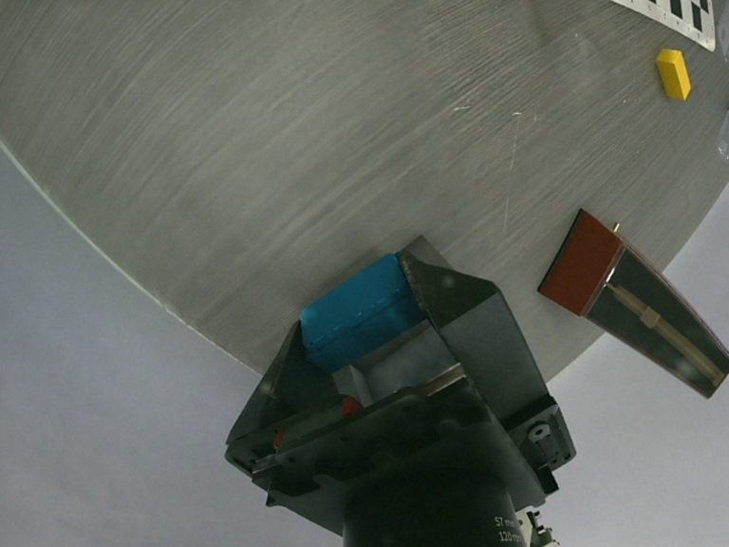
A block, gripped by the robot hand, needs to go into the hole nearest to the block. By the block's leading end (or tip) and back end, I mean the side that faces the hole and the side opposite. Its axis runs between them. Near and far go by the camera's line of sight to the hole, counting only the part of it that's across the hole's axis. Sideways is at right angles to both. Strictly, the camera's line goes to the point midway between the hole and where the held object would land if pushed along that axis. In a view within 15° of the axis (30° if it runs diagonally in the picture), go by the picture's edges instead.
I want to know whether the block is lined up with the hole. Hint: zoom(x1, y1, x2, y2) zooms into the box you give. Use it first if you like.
zoom(240, 190, 490, 440)
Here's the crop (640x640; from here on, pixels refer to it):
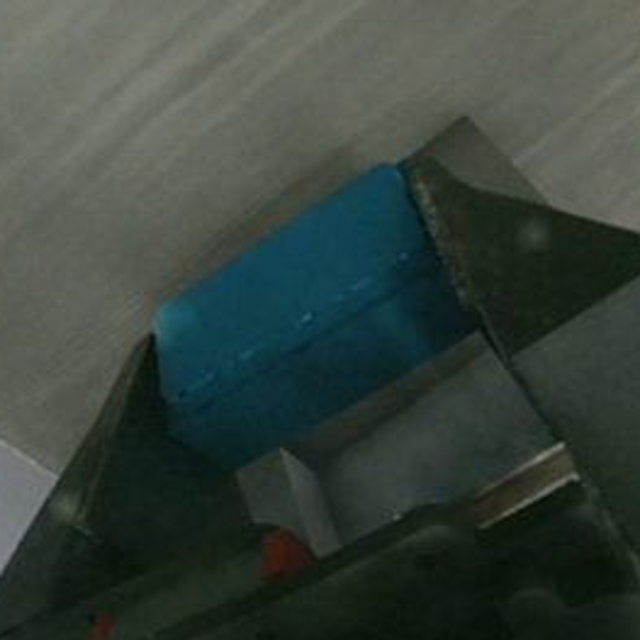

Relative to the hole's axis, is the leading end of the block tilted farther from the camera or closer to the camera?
farther

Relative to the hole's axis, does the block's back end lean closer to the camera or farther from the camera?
closer

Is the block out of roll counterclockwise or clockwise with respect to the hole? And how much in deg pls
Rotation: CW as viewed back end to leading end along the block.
clockwise, 6 degrees

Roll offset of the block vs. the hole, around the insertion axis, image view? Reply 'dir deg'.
cw 6

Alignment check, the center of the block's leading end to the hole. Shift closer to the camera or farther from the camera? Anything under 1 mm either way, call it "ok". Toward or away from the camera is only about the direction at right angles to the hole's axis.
closer

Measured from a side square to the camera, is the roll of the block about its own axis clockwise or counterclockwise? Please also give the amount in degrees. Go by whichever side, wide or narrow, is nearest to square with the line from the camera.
clockwise, 21 degrees
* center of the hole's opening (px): (423,417)
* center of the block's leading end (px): (342,343)
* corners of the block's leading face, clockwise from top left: (211,363), (449,213), (503,315), (230,474)
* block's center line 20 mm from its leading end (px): (288,290)
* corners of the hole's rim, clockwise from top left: (279,446), (517,273), (595,376), (317,567)
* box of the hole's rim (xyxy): [279, 273, 595, 567]
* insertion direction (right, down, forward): [0.57, 0.61, 0.55]
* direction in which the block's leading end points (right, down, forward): [0.54, 0.60, 0.60]
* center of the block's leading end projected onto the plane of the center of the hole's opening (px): (390,387)
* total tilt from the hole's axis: 4 degrees
